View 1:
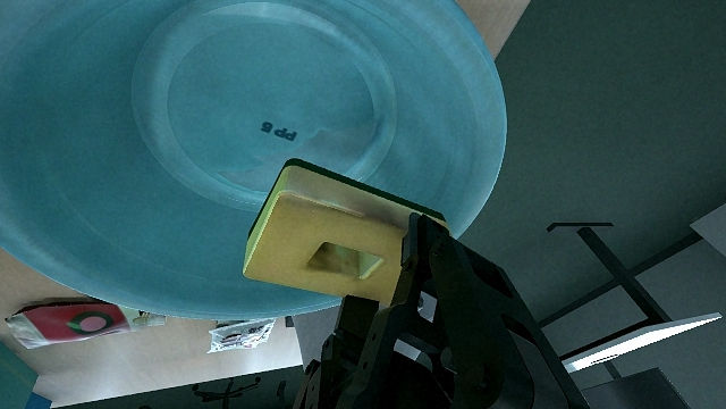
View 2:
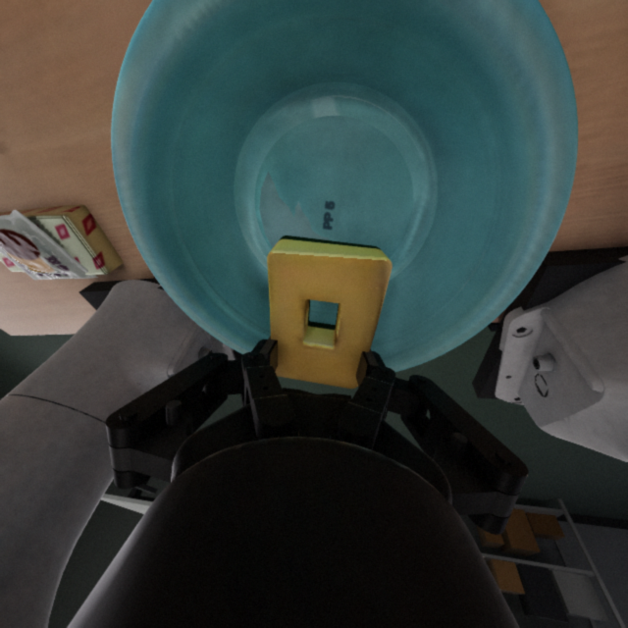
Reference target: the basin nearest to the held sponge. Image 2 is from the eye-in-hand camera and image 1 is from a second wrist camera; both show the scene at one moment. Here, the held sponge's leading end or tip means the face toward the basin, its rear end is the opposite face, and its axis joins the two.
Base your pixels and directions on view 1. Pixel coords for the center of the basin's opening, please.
(287, 210)

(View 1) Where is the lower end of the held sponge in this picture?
(348, 224)

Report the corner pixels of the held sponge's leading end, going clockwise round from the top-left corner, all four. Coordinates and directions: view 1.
(288, 151), (446, 214), (386, 271), (246, 235)

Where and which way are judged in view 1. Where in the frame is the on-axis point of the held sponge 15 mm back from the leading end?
(349, 245)

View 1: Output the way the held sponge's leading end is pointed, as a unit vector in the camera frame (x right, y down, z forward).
[-0.10, -0.69, 0.71]

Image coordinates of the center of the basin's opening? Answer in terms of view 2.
(318, 258)

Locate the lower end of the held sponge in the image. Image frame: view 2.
(324, 307)

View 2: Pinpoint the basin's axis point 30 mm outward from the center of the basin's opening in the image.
(311, 284)

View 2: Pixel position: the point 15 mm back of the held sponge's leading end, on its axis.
(322, 319)

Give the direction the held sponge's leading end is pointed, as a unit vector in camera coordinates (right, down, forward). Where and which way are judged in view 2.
[0.12, -0.55, 0.83]

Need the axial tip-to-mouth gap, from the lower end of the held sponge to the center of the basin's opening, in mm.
9

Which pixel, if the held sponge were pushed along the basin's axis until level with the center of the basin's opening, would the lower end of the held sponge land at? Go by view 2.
(325, 300)

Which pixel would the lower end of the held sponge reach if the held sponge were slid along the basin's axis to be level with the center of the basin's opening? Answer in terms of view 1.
(345, 213)

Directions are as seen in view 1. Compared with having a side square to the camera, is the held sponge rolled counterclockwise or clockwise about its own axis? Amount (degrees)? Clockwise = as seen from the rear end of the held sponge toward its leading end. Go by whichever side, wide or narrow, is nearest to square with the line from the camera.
32° clockwise

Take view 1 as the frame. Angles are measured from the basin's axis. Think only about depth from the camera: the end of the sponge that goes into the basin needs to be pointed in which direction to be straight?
Toward the camera

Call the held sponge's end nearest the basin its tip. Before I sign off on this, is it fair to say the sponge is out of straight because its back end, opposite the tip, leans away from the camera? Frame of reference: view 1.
No

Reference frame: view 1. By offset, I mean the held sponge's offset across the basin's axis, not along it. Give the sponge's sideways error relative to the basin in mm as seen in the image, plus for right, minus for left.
+33 mm

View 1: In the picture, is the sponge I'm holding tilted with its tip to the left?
No

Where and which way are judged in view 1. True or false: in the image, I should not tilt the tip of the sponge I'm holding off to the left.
False

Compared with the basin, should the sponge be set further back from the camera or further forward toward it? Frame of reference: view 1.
Further forward

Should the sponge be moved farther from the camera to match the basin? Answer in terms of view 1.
No

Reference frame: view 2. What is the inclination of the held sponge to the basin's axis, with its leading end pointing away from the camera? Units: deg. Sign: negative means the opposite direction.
8

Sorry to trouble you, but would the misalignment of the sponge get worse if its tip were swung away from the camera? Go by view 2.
Yes
